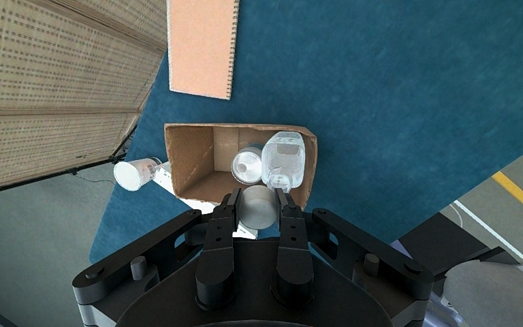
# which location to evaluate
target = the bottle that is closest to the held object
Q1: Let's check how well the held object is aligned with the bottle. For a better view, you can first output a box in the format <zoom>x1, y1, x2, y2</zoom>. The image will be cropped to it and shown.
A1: <zoom>220, 140, 320, 240</zoom>
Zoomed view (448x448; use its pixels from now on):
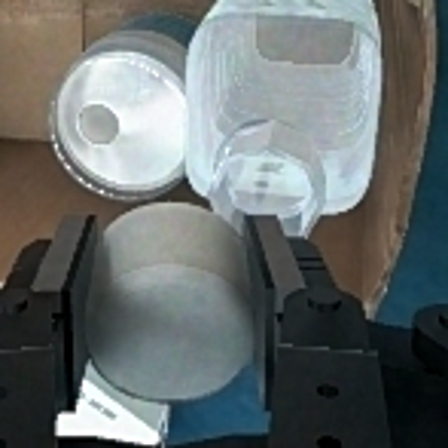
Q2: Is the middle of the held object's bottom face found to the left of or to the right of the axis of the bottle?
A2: left
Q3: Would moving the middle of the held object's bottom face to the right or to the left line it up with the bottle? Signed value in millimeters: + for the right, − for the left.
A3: 14.3
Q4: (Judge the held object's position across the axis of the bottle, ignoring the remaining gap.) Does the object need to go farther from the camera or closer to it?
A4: Closer to the camera, by 10.4 mm.
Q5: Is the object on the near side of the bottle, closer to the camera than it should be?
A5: No
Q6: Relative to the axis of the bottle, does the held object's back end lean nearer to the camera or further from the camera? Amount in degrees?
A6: further, 4°
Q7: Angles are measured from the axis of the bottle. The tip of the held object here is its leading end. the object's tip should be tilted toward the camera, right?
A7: no
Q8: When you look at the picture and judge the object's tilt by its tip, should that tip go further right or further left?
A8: The tip should go further right.
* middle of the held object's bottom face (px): (170, 268)
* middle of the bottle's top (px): (264, 200)
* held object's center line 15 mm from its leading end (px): (170, 320)
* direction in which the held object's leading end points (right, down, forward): [-0.01, -0.43, 0.90]
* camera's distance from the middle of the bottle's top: 17.1 cm
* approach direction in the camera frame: [0.20, -0.30, 0.93]
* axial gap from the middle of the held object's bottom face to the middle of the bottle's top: 23.1 mm
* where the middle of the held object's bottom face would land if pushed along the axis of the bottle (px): (192, 218)
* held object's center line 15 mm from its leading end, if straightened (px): (153, 309)
